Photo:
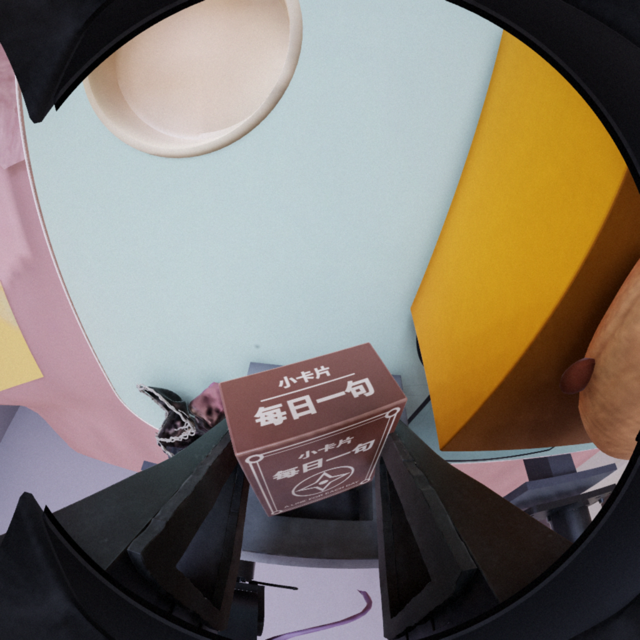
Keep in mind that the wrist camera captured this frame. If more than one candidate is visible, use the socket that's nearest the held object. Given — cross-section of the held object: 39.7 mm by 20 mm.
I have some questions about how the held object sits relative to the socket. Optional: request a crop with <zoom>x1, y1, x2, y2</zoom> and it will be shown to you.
<zoom>150, 310, 400, 560</zoom>
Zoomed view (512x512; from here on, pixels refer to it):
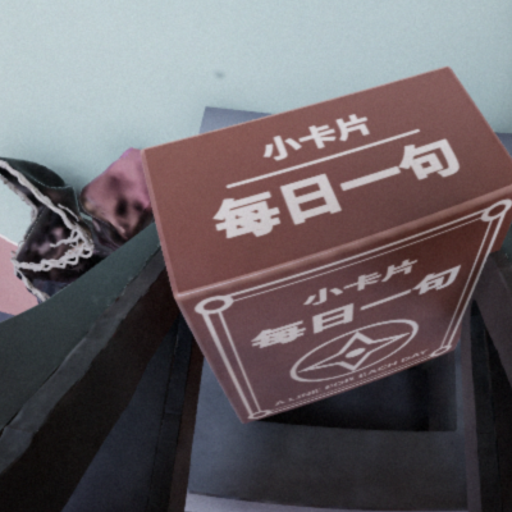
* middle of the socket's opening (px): (351, 374)
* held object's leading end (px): (331, 341)
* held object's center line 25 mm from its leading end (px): (331, 283)
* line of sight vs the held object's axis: 20 degrees
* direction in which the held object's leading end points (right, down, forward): [-0.02, 0.74, 0.67]
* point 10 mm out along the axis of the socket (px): (356, 359)
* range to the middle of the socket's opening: 14.0 cm
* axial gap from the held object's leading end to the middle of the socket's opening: 19.3 mm
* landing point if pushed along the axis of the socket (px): (325, 373)
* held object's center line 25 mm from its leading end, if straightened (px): (343, 282)
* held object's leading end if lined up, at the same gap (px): (361, 342)
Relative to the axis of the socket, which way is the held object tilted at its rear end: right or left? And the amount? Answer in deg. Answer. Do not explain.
4 degrees left
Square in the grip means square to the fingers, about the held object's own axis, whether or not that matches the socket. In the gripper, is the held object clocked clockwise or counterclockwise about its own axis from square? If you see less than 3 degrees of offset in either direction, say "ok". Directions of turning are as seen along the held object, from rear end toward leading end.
counterclockwise
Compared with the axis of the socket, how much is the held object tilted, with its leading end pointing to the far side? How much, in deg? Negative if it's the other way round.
2
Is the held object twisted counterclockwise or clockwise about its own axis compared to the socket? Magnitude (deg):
24 degrees counterclockwise
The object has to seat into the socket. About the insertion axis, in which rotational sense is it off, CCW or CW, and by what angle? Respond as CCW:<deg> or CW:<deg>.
CCW:24
